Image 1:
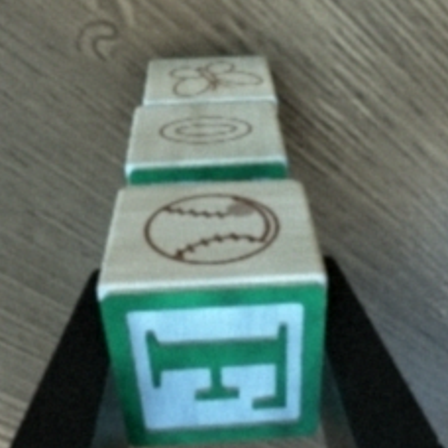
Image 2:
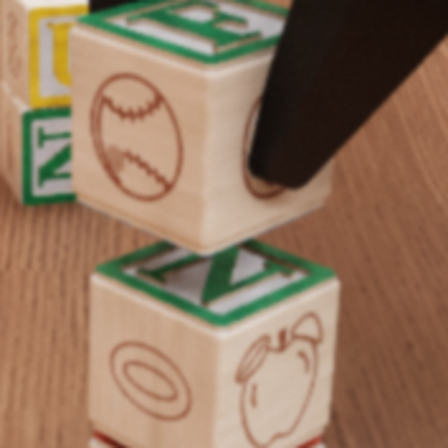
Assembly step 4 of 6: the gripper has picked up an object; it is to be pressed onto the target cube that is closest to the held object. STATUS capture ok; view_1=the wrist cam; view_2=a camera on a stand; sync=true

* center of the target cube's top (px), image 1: (213, 234)
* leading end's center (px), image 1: (216, 256)
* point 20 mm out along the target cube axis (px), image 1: (216, 298)
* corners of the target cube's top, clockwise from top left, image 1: (126, 170), (287, 162), (287, 288), (147, 297)
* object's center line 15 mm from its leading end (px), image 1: (218, 308)
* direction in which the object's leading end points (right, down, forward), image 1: [-0.10, -0.60, 0.79]
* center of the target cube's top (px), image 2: (215, 270)
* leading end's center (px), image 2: (200, 202)
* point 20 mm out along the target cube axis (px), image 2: (220, 154)
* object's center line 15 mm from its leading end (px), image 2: (203, 112)
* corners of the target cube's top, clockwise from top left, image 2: (90, 267), (210, 221), (340, 272), (222, 327)
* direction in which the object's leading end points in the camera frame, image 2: [-0.02, 0.91, 0.40]
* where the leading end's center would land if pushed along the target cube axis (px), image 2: (197, 275)
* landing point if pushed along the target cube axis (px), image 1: (214, 217)
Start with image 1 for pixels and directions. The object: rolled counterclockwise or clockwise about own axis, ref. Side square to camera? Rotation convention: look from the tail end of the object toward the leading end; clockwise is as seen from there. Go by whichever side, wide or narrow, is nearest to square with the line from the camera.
counterclockwise
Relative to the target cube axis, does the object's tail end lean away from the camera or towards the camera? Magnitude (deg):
1 deg towards
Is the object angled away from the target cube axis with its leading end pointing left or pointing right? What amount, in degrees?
1 deg right
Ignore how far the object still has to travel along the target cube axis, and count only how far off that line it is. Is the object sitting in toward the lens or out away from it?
in
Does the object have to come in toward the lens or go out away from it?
out
